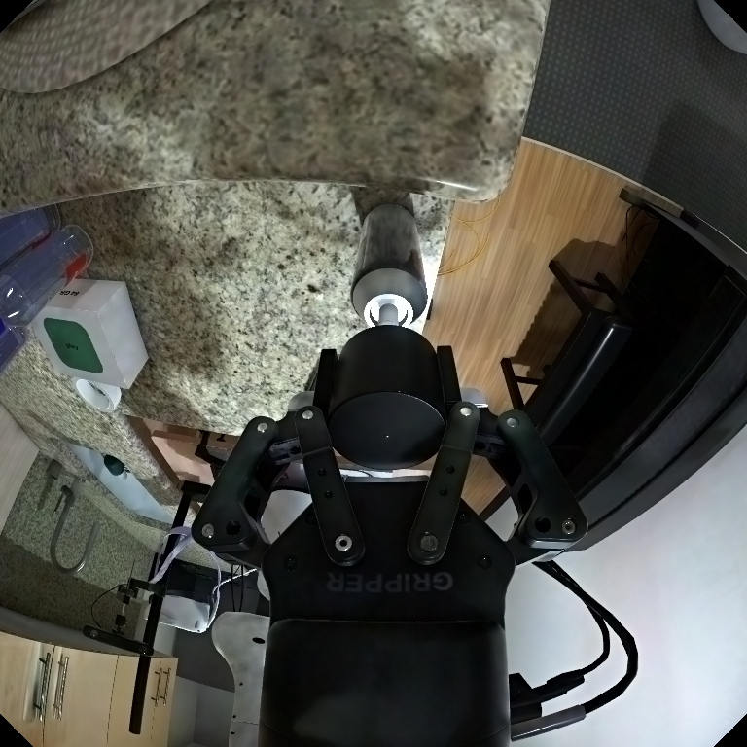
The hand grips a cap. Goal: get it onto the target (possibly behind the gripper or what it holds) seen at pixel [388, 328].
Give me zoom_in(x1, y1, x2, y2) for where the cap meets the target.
zoom_in(310, 300, 470, 460)
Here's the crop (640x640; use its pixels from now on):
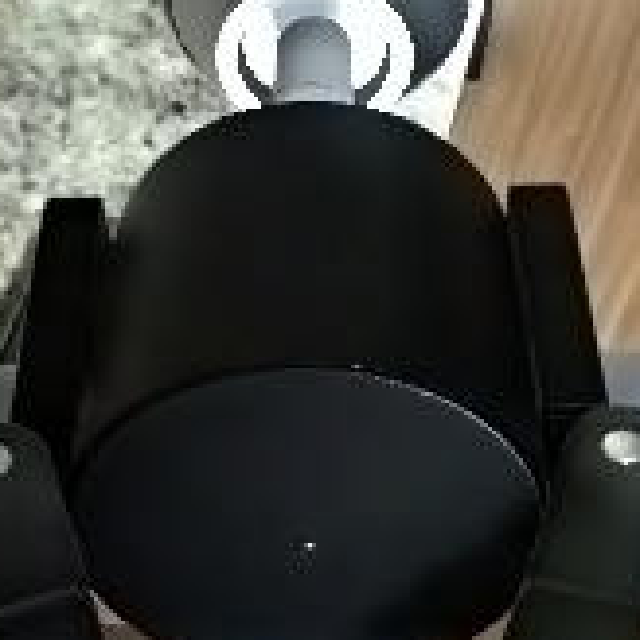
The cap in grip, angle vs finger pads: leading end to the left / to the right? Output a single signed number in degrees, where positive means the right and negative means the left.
+1
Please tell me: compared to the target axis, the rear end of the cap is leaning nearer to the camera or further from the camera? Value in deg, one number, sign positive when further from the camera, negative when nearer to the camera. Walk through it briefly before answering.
Leading end at [313, 269]
30 mm back along its center line: [308, 433]
If it were straight, that would be at [310, 451]
The difference has a component of 16.5 px nearer to the camera
At about 5.52 px/mm, that's 16.5 / 5.52 = 3.0 mm
Its rear end leans asin(3.0 / 30) = 6° that way, so its leading end points further from the camera
Answer: -6
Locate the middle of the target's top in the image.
[313, 114]
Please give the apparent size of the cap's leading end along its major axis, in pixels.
398
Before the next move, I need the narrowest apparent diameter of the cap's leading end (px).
311
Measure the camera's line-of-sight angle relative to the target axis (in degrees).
38
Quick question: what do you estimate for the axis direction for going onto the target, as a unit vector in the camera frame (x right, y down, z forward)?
[0.04, -0.71, 0.71]
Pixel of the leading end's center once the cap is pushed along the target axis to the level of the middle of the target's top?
[316, 117]
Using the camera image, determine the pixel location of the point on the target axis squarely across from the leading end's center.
[310, 266]
